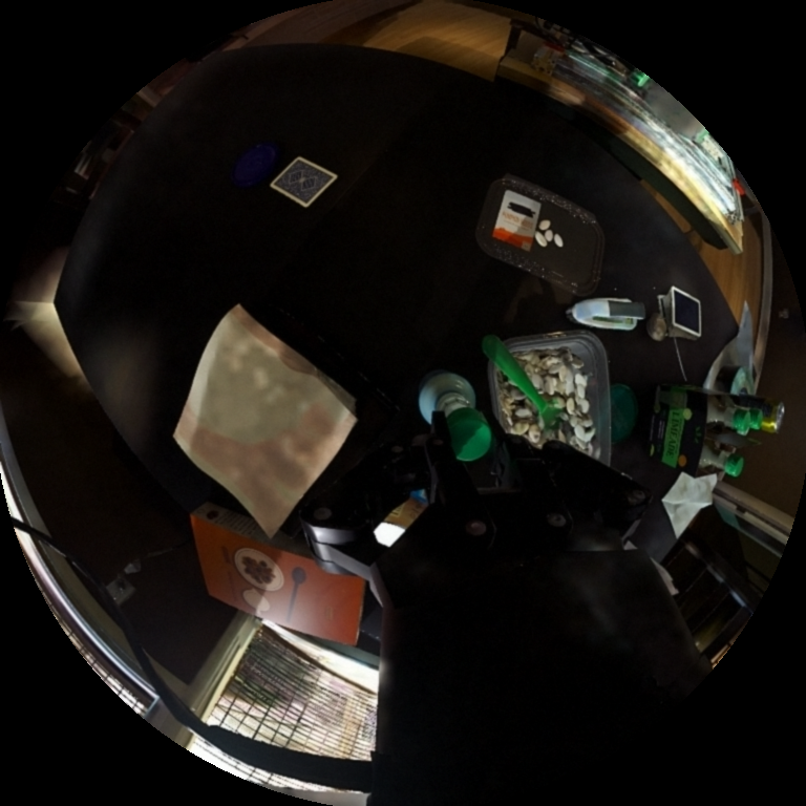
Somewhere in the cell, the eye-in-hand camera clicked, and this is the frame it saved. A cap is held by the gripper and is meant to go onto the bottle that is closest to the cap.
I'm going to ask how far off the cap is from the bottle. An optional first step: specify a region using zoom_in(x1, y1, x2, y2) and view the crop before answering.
zoom_in(410, 380, 520, 490)
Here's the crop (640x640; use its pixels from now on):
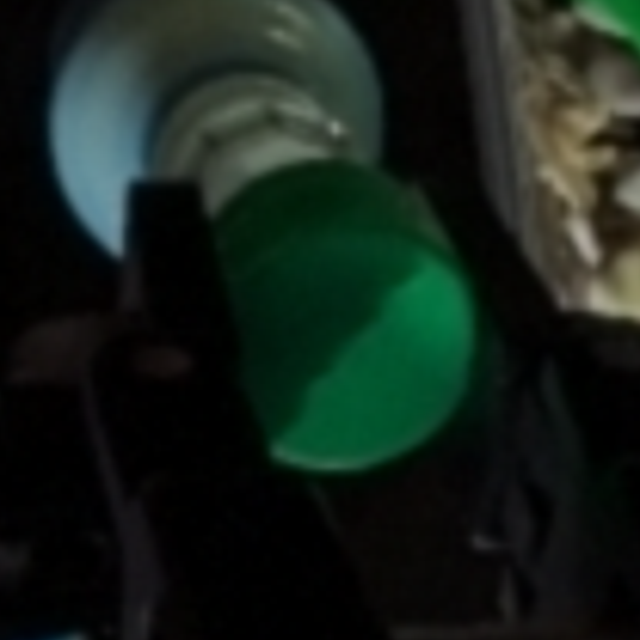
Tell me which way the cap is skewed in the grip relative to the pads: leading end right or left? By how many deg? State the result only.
0°
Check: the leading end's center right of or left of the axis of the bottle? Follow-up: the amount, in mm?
Right, 3 mm
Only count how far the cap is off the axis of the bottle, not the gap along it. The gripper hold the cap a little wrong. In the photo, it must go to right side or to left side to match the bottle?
Left side
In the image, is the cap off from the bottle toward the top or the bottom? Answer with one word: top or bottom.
bottom
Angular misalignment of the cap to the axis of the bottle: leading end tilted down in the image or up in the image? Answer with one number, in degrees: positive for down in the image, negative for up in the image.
-9
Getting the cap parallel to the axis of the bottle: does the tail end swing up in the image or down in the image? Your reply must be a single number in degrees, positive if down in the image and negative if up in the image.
-9
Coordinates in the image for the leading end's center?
(316, 275)
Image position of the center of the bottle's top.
(283, 221)
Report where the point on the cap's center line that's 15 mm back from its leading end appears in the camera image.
(343, 337)
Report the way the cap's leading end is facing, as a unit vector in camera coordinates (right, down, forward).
[0.03, -0.30, 0.95]
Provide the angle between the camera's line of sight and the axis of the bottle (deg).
14°
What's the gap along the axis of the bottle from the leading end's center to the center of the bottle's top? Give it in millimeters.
Can't tell exactly from nearly end-on: roughly 1 to 19 mm. A side view would settle it.
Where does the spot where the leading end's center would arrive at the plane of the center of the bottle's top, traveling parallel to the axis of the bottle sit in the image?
(305, 260)
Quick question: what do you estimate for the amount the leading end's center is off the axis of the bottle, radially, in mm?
5 mm
